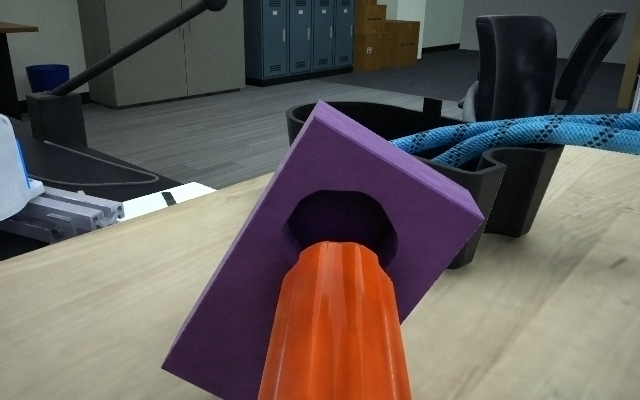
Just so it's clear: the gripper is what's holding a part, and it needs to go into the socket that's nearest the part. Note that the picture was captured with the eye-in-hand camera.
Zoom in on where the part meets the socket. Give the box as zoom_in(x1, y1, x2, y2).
zoom_in(200, 60, 540, 400)
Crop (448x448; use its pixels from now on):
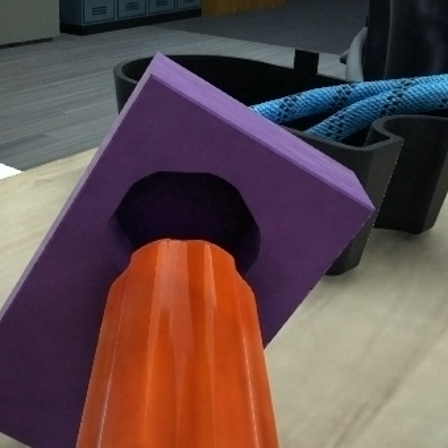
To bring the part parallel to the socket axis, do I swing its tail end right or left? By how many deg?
left, 1 degree
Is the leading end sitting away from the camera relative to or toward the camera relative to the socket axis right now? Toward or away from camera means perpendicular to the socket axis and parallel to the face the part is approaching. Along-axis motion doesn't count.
away
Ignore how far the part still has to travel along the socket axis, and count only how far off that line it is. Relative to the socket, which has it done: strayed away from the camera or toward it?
away
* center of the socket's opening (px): [182, 240]
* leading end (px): [181, 292]
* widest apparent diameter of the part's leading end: 125 px
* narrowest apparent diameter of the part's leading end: 109 px
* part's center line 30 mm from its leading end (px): [179, 381]
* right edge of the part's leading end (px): [244, 295]
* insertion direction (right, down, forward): [0.05, -0.36, 0.93]
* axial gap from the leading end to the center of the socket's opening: 7 mm
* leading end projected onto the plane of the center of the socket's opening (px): [182, 276]
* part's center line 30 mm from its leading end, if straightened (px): [177, 382]
